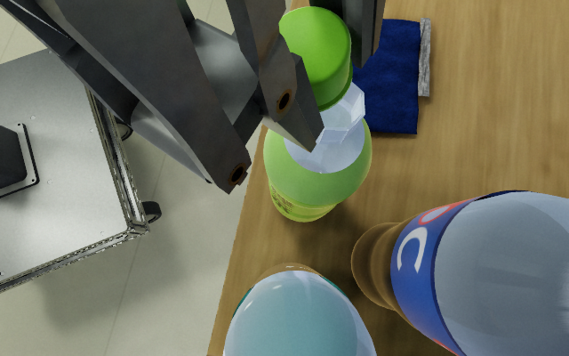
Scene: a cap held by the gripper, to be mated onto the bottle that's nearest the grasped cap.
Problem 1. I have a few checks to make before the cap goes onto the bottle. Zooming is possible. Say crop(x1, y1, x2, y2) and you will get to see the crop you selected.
crop(210, 0, 420, 210)
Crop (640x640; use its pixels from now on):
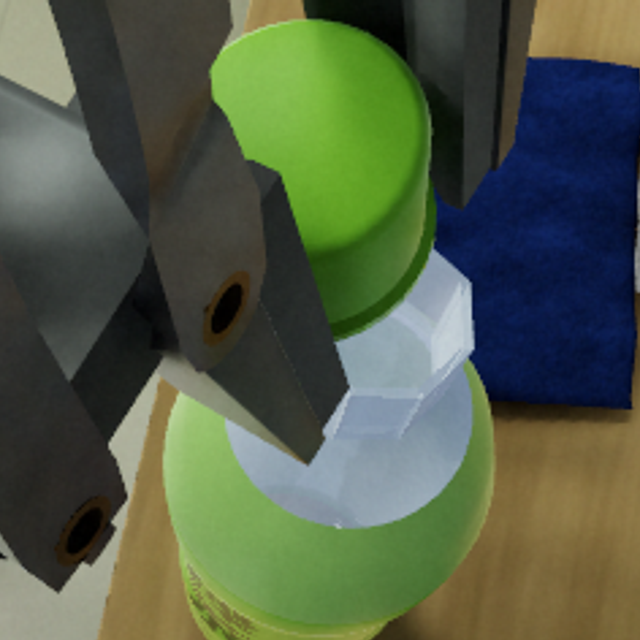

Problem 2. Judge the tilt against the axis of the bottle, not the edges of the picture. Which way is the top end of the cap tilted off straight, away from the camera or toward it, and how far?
Toward the camera, 7 degrees

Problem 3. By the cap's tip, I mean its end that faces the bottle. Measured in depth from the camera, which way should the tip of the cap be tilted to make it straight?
Toward the camera

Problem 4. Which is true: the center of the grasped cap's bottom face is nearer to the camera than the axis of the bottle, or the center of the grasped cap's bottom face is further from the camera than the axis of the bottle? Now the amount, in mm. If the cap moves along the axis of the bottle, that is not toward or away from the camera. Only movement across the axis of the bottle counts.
5 mm further

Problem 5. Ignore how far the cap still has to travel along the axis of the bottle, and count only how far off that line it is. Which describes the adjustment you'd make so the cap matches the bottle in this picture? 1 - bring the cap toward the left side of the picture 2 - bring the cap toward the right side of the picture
2

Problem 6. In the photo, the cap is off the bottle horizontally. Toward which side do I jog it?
The right side

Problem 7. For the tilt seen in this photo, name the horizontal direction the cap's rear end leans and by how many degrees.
Left, 8°

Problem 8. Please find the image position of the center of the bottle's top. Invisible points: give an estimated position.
(384, 313)

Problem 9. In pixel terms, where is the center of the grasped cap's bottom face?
(310, 226)

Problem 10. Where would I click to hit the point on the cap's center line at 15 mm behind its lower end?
(300, 169)

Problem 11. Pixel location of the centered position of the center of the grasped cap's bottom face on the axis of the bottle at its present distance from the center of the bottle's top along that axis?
(396, 280)
